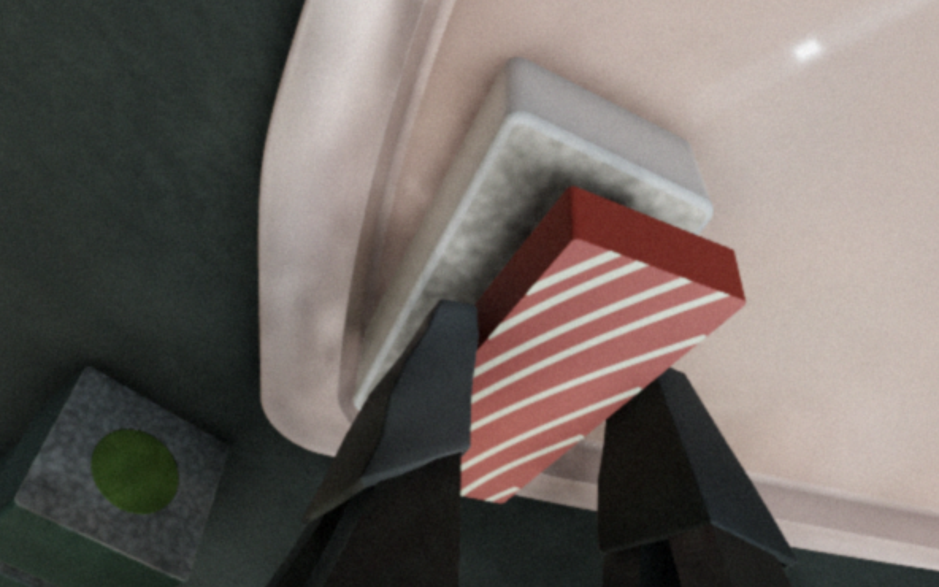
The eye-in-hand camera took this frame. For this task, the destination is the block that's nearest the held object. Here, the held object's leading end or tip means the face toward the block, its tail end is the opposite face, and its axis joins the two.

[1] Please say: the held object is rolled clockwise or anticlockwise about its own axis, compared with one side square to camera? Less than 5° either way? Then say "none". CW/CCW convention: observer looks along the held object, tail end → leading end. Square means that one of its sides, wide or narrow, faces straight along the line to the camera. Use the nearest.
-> clockwise

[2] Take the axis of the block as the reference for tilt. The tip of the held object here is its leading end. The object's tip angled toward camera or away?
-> toward

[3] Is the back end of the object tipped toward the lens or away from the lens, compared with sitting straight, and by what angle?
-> Away from the lens, 13.3°

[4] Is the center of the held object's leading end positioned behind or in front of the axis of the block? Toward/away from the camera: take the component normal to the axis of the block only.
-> in front
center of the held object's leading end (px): (529, 352)
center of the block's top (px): (515, 320)
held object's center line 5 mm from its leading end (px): (530, 379)
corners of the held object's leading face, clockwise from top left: (569, 183), (739, 247), (503, 460), (372, 431)
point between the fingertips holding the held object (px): (543, 343)
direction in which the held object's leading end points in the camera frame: [-0.02, -0.79, 0.61]
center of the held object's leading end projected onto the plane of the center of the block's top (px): (527, 307)
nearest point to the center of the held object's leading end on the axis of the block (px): (516, 366)
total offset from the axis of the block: 3.7 mm
